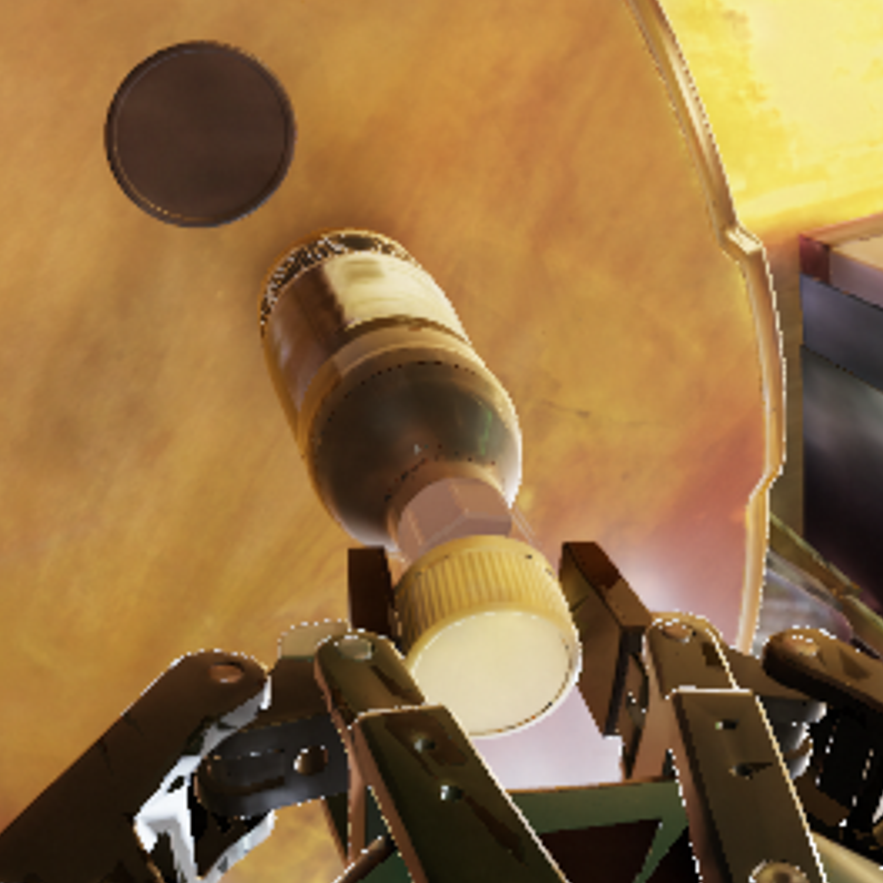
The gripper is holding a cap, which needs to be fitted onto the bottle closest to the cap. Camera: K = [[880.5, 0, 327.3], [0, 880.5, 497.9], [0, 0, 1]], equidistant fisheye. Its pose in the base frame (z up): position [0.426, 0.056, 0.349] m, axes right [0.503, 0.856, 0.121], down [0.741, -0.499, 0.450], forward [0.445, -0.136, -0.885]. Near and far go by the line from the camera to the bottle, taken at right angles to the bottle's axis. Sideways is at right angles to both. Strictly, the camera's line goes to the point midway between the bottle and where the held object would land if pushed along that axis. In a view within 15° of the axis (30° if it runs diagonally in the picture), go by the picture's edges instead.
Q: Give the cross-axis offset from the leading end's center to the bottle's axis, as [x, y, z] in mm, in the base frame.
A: [-0.6, 3.9, 0.0]

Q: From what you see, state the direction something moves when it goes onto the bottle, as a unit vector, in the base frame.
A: [0.00, 0.00, -1.00]

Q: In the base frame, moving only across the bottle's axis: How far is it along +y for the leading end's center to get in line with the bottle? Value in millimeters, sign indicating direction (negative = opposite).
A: 3.9

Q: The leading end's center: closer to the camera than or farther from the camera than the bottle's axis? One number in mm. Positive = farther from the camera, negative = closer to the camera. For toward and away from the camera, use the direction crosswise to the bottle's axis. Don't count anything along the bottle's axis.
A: 0.9

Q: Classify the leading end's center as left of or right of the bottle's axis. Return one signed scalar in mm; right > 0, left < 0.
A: -3.8

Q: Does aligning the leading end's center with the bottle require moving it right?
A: yes

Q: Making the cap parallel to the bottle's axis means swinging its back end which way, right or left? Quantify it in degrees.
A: right, 7 degrees

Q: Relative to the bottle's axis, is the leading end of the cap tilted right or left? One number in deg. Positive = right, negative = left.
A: 7

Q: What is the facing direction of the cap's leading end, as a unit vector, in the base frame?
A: [0.00, 0.12, -0.99]

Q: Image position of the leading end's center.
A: x=474, y=608

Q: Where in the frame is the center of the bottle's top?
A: x=478, y=571

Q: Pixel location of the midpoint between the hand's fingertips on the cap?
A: x=468, y=590

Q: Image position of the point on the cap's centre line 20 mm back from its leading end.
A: x=492, y=679

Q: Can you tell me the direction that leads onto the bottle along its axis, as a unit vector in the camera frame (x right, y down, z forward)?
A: [-0.12, -0.45, 0.88]

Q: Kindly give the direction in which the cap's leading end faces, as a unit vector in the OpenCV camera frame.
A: [-0.02, -0.51, 0.86]

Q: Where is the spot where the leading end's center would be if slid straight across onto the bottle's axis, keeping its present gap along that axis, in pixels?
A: x=491, y=596

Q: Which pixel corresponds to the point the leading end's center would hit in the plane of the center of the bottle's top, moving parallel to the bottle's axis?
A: x=462, y=583
